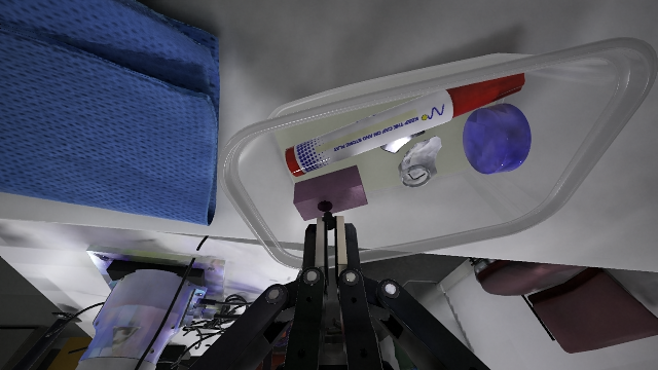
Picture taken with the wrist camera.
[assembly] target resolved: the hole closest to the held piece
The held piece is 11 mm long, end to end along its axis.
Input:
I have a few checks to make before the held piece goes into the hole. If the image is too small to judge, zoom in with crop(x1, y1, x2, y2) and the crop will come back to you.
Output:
crop(260, 170, 370, 280)
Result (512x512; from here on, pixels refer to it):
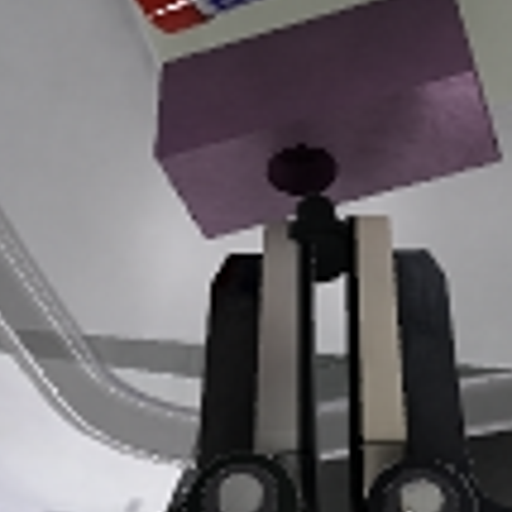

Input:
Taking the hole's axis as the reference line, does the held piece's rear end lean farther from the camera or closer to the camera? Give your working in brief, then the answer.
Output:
Leading end at [315, 207]
10 mm back along its center line: [318, 252]
If it were straight, that would be at [320, 261]
The difference has a component of 8.4 px closer to the camera
At about 4.63 px/mm, that's 8.4 / 4.63 = 1.8 mm
Its rear end leans asin(1.8 / 10) = 10° that way, so its leading end points farther from the camera
Answer: closer

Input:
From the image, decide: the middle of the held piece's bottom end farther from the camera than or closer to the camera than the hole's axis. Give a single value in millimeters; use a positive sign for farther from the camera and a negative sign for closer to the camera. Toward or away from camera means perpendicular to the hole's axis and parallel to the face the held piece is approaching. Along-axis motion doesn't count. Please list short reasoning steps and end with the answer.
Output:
Leading end at [315, 207], hole at [301, 171]
Gap along the axis ≈ 7.4 mm
Pushed straight in, it lands at [311, 170]
Its miss has a component of 0.3 px closer to the camera
Scale that way ≈ 4.58 px/mm
Offset = 0.3 / 4.58 = 0.1 mm
Answer: -0.1
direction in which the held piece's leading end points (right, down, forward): [-0.05, -0.50, 0.86]
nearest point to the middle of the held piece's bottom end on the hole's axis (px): [304, 208]
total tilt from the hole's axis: 11 degrees
